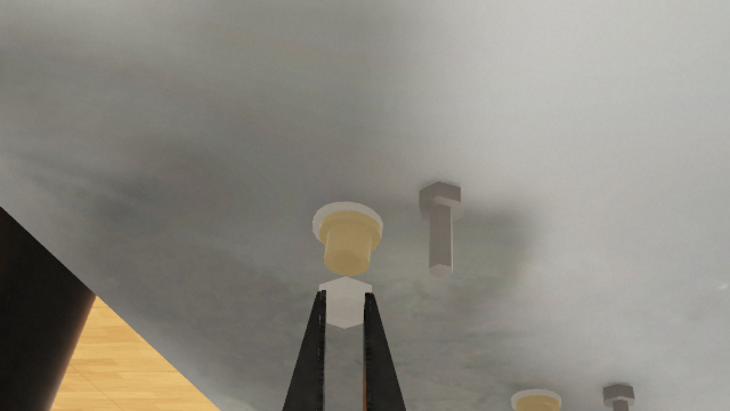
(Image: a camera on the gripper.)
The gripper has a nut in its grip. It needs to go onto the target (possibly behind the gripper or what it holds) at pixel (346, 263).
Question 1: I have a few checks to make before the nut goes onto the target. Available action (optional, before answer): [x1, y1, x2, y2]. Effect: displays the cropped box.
[280, 210, 400, 330]
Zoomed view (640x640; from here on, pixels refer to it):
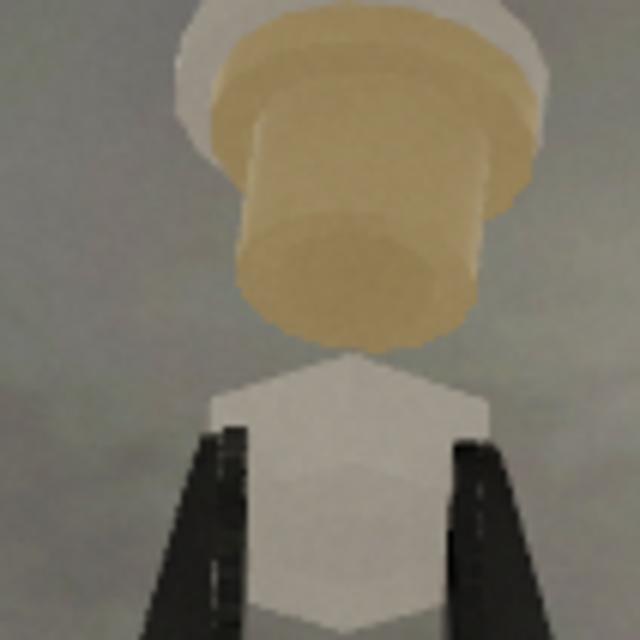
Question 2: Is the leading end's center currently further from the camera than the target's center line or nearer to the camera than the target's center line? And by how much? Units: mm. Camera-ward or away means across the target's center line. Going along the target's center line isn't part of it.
5.2 mm further
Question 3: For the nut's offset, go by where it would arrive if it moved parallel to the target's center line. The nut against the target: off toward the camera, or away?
away
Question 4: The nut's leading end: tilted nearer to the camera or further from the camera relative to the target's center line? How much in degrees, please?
2° further
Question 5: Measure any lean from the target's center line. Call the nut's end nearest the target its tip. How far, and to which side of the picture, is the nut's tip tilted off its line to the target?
5° to the left
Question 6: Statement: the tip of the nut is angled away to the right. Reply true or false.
false
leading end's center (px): (348, 444)
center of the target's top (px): (355, 283)
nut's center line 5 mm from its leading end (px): (347, 550)
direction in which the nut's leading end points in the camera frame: [-0.01, -0.76, 0.65]
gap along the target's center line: 4.4 mm
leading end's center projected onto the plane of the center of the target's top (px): (358, 354)
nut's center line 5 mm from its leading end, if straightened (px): (336, 550)
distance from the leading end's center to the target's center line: 5.3 mm
